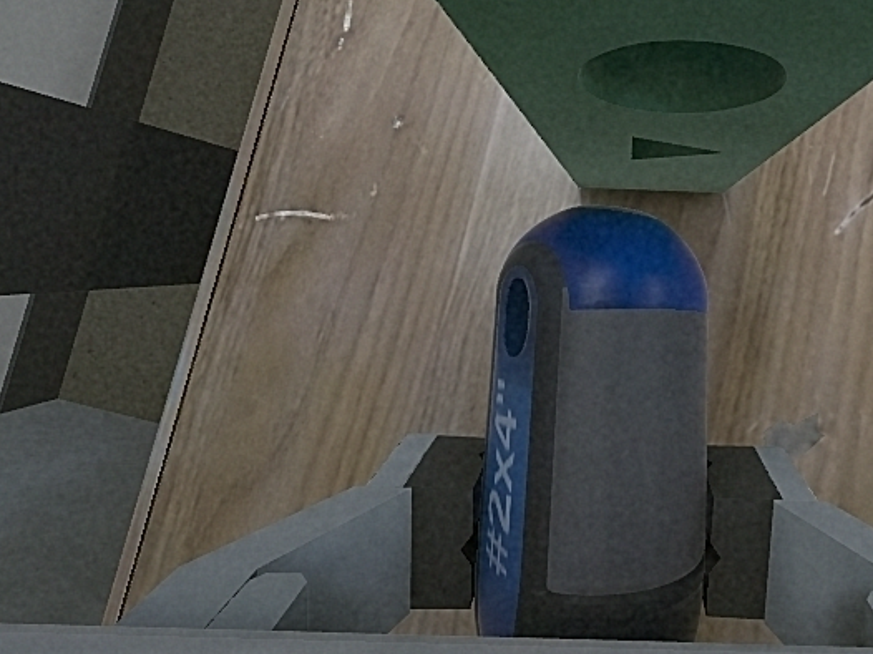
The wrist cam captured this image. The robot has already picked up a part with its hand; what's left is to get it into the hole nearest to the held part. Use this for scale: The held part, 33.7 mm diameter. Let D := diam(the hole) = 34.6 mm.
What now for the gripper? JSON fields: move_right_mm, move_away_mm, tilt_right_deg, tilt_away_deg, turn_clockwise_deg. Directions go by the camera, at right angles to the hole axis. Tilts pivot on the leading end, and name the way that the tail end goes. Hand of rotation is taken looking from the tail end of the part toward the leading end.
{"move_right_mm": 11.4, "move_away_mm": 0.5, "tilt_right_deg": -1, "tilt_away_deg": 7, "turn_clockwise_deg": 0}

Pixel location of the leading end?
(606, 211)

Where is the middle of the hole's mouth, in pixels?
(679, 83)

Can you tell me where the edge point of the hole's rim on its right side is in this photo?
(783, 86)

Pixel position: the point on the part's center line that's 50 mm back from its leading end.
(592, 537)

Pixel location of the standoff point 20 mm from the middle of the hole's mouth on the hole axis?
(675, 200)

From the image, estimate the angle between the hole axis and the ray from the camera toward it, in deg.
71°

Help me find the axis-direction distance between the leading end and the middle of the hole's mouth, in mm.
22.3 mm

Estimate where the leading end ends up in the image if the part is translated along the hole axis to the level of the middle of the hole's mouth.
(612, 80)

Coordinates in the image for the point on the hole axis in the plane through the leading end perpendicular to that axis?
(675, 214)
